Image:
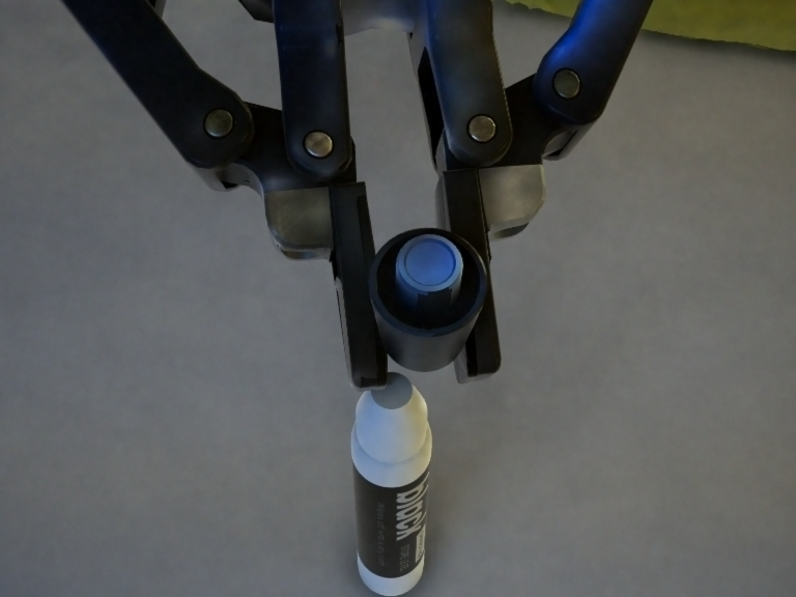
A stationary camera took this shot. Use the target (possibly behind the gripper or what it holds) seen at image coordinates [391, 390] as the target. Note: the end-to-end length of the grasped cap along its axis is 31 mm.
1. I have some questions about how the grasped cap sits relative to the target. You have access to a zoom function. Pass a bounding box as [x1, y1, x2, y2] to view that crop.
[220, 200, 520, 500]
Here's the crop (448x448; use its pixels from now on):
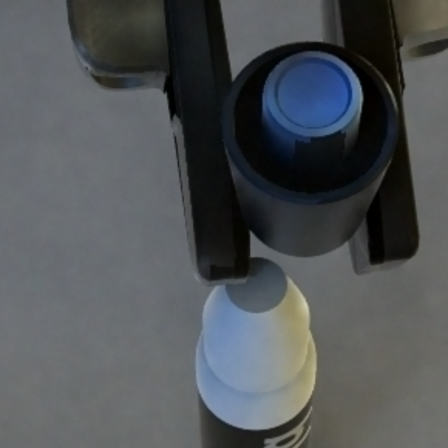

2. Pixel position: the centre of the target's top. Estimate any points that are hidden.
(256, 284)

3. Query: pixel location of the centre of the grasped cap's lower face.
(303, 198)

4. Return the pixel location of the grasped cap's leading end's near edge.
(301, 259)

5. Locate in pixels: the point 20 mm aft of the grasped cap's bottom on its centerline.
(309, 133)

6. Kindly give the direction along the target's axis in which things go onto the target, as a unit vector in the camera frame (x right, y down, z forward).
[-0.01, 0.52, 0.85]

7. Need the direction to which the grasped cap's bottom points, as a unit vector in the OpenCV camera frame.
[-0.01, 0.38, 0.92]

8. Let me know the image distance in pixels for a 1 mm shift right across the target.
7.8

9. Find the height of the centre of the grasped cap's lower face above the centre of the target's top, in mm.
16.5

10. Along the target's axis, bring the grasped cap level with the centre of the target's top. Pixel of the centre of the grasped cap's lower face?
(299, 261)

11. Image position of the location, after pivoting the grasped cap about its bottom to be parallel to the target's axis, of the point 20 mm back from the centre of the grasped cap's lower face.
(308, 107)

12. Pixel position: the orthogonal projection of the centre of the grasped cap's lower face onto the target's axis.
(256, 222)

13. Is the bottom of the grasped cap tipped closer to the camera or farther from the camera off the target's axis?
Farther

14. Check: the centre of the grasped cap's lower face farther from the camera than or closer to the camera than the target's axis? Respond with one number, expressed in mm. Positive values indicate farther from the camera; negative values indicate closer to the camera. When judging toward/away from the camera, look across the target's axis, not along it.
+3.5

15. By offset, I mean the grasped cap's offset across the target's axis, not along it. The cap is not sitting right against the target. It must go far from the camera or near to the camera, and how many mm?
Near to the camera, by 3.5 mm.
